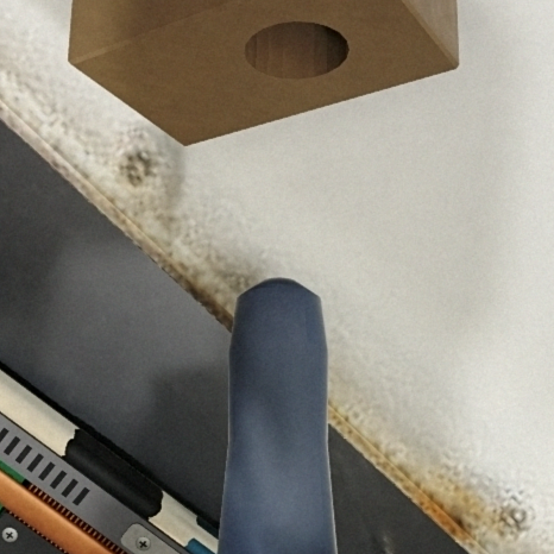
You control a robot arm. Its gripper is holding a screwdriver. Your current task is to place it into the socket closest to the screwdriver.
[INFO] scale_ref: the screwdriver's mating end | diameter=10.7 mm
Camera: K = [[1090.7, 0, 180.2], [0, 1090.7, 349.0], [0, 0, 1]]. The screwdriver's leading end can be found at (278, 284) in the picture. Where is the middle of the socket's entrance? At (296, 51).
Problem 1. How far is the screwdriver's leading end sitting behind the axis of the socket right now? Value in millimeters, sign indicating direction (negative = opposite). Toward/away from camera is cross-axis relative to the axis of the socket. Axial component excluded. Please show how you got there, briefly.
Leading end at (278, 284), socket at (296, 51)
Gap along the axis ≈ 26.6 mm
Pushed straight in, it lands at (281, 70)
Its miss has a component of 18.4 px away from the viewer
Scale that way ≈ 4.72 px/mm
Offset = 18.4 / 4.72 = 3.9 mm
Final answer: +3.9
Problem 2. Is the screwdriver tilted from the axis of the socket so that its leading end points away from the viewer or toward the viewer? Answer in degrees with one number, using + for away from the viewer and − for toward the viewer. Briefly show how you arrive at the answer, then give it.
If it were straight, the screwdriver would be seen about 70° from end-on
It's seen about 70° from end-on
Its back end leans 70 - 70 = 0°
Final answer: 0
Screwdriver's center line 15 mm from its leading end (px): (277, 417)
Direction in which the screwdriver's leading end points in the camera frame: [0.03, -0.96, 0.28]
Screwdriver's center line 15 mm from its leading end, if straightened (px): (277, 417)
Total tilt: 1°
